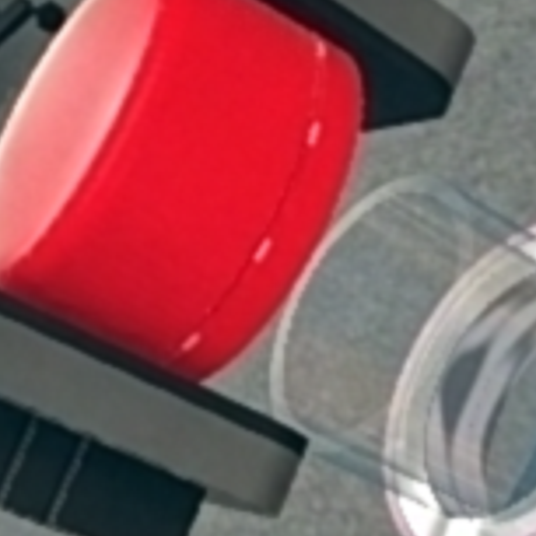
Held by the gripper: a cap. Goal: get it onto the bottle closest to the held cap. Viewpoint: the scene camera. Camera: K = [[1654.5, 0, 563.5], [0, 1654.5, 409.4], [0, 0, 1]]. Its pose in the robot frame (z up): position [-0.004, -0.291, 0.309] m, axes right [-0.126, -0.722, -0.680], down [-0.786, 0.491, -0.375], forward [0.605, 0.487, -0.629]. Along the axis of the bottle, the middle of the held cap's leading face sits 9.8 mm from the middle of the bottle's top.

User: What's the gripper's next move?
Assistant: Swing the cap's tail end 6 deg toward the viewer, pivoting on its leading end. Shift the cap 2.1 mm toward the bottom of the picture and 6.8 mm toward the viewer. Then slide it straight on.
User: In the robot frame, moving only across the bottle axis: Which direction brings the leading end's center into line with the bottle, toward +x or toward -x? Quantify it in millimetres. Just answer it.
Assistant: 6.6 mm -x
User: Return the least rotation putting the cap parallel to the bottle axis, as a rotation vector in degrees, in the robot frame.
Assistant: [4, -4, 0]
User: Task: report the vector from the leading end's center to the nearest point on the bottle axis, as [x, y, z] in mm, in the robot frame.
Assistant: [-6.6, -2.6, 0.0]
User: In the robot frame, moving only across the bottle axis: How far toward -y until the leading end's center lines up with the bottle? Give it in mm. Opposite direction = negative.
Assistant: +2.6
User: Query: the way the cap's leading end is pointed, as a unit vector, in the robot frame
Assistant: [-0.07, -0.07, -1.00]
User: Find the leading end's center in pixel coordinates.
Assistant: (249, 216)
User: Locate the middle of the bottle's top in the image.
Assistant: (366, 310)
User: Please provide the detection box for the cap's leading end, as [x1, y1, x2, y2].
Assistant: [147, 49, 363, 388]
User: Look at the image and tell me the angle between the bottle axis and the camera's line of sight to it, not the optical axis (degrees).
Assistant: 59
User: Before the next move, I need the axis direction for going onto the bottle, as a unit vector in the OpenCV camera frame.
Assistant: [0.68, 0.38, 0.63]
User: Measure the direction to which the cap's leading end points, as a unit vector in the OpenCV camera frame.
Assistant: [0.74, 0.39, 0.55]
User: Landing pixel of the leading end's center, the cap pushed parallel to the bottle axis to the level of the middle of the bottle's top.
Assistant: (341, 268)
